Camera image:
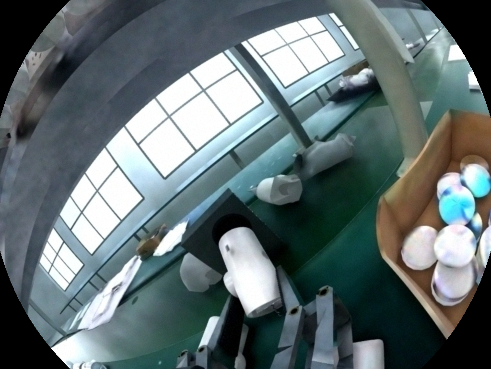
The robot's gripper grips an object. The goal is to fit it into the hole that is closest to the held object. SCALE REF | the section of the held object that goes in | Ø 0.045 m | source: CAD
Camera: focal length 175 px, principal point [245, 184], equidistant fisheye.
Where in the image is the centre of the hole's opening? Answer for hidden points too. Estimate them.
[232, 232]
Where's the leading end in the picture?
[236, 239]
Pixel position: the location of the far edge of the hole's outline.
[238, 246]
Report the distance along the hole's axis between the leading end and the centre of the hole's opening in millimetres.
Hard to tell at this size: about 0 to 22 mm. A closer look would help.
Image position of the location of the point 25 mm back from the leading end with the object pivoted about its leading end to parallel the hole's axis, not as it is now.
[240, 249]
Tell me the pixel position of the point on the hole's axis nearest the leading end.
[235, 239]
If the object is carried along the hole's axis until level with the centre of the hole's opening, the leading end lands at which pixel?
[233, 232]
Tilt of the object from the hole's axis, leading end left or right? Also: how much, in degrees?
Left, 1°
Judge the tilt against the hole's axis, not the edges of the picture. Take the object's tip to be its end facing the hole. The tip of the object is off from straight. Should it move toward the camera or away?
away
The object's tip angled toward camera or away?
toward
